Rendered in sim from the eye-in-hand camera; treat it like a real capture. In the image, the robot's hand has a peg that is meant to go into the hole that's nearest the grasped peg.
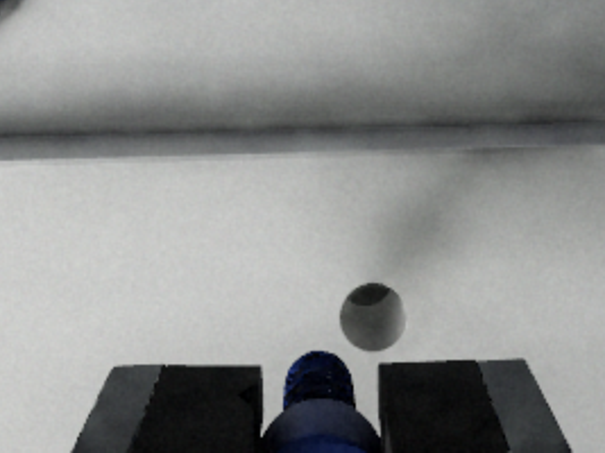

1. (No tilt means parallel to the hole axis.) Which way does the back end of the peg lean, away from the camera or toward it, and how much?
Toward the camera, 7 degrees.
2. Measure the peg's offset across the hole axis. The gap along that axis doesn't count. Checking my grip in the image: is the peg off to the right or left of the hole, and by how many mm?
Left, 8.2 mm
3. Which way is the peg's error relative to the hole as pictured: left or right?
Left
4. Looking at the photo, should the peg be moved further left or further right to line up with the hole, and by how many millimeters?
Further right, 8.2 mm
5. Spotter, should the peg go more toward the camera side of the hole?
Yes
